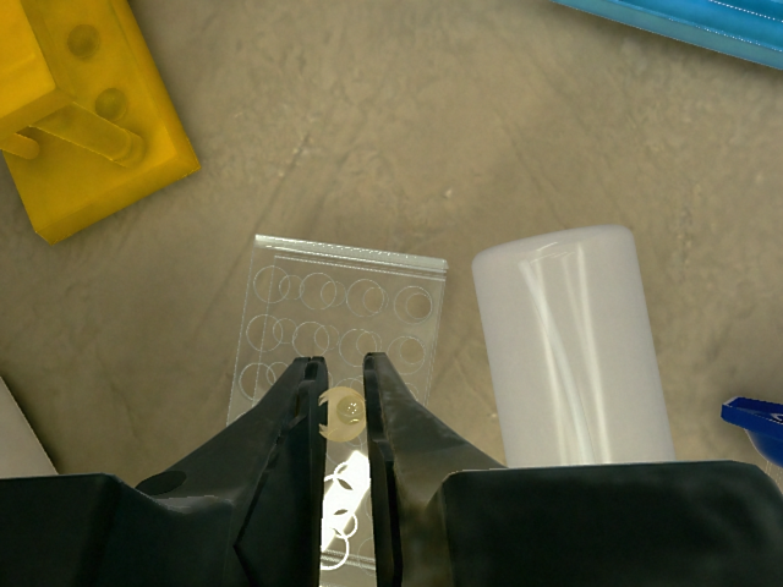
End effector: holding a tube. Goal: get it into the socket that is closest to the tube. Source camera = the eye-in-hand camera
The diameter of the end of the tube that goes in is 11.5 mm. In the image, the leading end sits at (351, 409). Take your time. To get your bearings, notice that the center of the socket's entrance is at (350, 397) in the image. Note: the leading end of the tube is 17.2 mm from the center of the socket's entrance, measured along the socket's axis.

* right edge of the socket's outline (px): (368, 397)
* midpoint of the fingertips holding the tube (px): (340, 344)
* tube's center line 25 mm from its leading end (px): (348, 410)
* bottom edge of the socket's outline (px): (350, 415)
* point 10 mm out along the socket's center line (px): (345, 401)
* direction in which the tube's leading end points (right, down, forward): [-0.03, 0.18, 0.98]
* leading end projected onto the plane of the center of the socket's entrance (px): (360, 402)
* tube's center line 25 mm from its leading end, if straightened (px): (335, 422)

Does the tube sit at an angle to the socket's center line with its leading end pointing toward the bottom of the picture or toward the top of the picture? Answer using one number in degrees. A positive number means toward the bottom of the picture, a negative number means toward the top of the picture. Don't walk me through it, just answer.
8

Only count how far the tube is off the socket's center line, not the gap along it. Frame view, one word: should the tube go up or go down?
up

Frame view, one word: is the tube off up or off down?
down

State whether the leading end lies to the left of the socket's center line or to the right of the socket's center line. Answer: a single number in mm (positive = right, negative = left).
4
